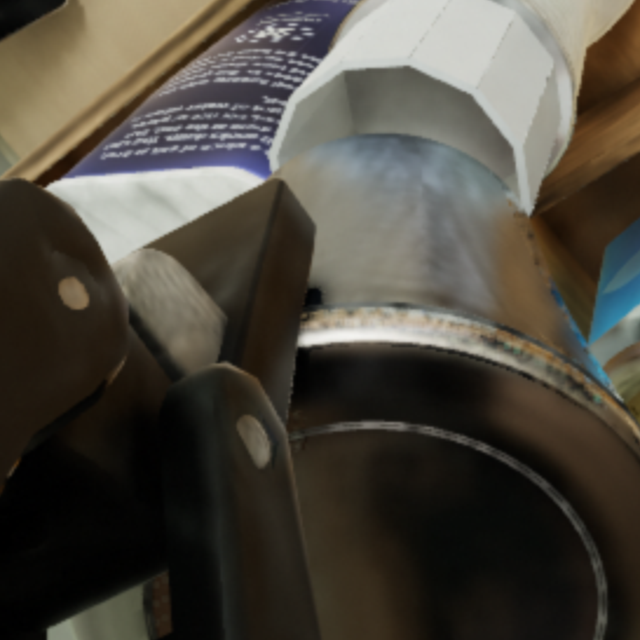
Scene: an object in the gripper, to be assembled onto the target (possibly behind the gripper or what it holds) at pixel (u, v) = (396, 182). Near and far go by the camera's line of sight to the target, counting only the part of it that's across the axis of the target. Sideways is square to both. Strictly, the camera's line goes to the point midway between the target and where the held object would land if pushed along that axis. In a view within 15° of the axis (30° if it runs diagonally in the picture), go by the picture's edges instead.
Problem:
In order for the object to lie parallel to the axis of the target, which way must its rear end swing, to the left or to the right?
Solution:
left

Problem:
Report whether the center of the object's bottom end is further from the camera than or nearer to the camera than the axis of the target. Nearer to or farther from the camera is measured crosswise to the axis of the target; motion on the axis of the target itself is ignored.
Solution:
further

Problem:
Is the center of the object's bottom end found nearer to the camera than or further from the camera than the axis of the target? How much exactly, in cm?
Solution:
1.12 cm further
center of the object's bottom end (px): (384, 274)
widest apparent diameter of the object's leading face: 313 px
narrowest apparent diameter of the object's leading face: 270 px
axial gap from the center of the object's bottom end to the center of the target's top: 0.64 cm
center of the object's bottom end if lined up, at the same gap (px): (385, 202)
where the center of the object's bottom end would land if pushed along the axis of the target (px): (395, 252)
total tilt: 15°
